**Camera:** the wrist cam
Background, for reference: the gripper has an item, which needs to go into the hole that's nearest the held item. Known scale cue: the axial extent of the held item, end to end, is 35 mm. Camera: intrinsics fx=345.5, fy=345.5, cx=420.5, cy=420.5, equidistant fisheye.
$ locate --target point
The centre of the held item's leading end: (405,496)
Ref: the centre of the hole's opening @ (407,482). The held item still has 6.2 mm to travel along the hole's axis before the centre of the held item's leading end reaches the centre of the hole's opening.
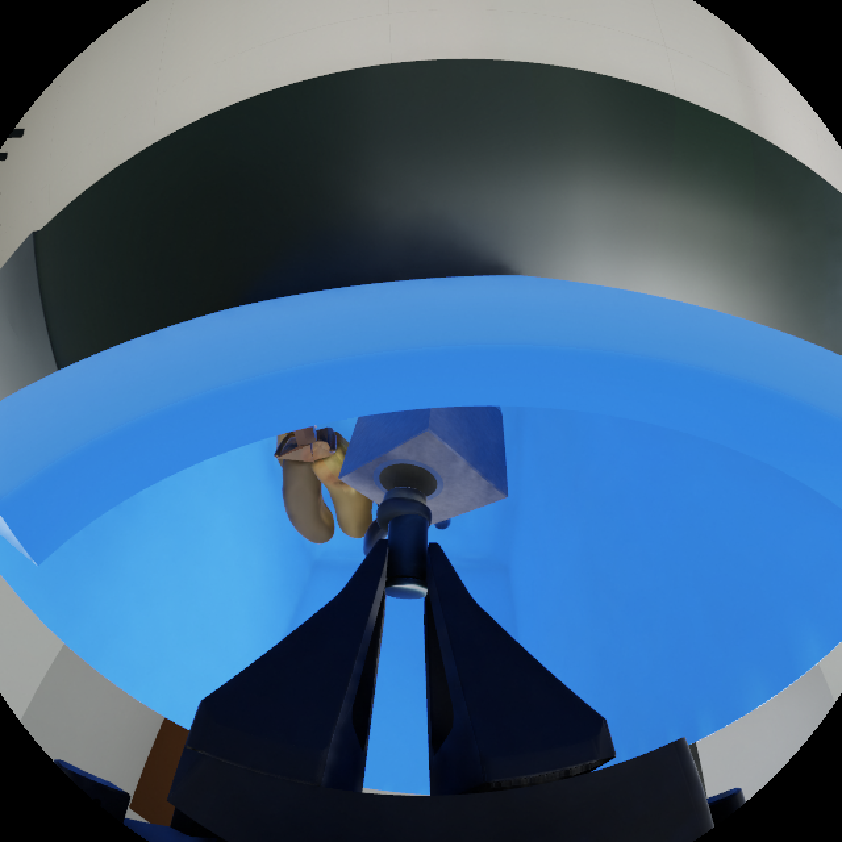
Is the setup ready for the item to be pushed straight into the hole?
Not yet. Tilt the item's back end 5° to the left, pivoting on its leading end. Then guide it straight in.
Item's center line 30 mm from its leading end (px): (400,577)
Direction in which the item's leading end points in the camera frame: [0.03, -0.71, 0.71]
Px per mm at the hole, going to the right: 2.8
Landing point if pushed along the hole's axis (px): (407,481)
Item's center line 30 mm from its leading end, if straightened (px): (392,576)
